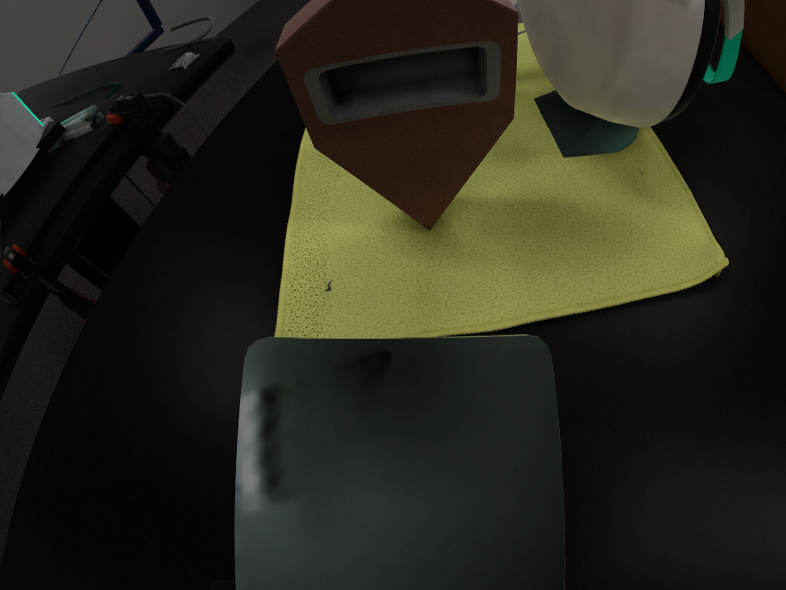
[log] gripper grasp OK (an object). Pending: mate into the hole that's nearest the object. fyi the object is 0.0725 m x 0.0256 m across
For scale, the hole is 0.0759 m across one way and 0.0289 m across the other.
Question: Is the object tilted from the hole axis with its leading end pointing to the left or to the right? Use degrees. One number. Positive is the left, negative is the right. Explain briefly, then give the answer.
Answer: Leading end at (397, 348)
50 mm back along its center line: (399, 550)
If it were straight, that would be at (413, 552)
The difference has a component of 14.9 px to the left
At about 4.43 px/mm, that's 14.9 / 4.43 = 3.4 mm
Its rear end leans asin(3.4 / 50) = 4° that way, so its leading end points to the right
Final answer: -4
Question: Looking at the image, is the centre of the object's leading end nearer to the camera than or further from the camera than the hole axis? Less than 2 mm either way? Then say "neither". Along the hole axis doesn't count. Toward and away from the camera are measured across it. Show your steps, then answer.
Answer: Leading end at (397, 348), hole at (405, 82)
Gap along the axis ≈ 126.0 mm
Pushed straight in, it lands at (379, 71)
Its miss has a component of 14.0 px nearer to the camera
Scale that way ≈ 1.82 px/mm
Offset = 14.0 / 1.82 = 7.7 mm
Final answer: nearer
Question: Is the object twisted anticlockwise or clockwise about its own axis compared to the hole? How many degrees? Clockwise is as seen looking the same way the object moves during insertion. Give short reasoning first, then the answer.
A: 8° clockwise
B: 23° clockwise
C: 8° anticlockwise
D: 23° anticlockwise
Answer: Across its leading end, its midline runs from (267, 346) to (529, 344)
Matched to the hole, that would run from (273, 351) to (533, 338)
So it's rolled about 8° clockwise
Final answer: A
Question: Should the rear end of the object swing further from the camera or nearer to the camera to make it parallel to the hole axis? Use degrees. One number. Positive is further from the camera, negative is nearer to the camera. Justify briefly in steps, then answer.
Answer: If it were straight, the object would be seen about 70° from end-on
It's seen about 74° from end-on
Its rear end leans 74 - 70 = 4° further from the camera, so its leading end points nearer to the camera
Final answer: -4
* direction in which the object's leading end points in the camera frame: [-0.01, -0.90, 0.44]
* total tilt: 5°
